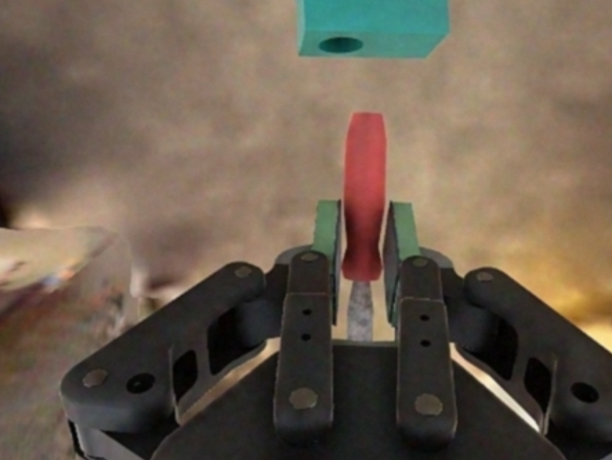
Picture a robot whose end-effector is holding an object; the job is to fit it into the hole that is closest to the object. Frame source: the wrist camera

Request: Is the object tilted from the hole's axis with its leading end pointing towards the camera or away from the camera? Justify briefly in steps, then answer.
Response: If it were straight, the object would be seen about 77° from end-on
It's seen about 84° from end-on
Its rear end leans 84 - 77 = 7° away from the camera, so its leading end points towards the camera
Answer: Towards

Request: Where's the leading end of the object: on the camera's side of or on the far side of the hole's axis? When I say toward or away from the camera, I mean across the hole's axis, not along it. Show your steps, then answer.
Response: Leading end at (367, 114), hole at (341, 45)
Gap along the axis ≈ 25.0 mm
Pushed straight in, it lands at (363, 50)
Its miss has a component of 5.8 px away from the camera
Scale that way ≈ 0.93 px/mm
Offset = 5.8 / 0.93 = 6.2 mm
Answer: Far side

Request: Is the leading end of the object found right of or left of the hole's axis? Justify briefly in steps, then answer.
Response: Leading end at (367, 114), hole at (341, 45)
Gap along the axis ≈ 25.0 mm
Pushed straight in, it lands at (363, 50)
Its miss has a component of 22.5 px right
Scale that way ≈ 2.65 px/mm
Offset = 22.5 / 2.65 = 8.5 mm
Answer: Right
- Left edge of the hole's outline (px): (318, 46)
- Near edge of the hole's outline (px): (340, 37)
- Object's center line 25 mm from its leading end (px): (365, 180)
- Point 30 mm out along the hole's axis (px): (344, 124)
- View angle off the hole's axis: 70°
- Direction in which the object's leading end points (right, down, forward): [0.03, -1.00, -0.01]
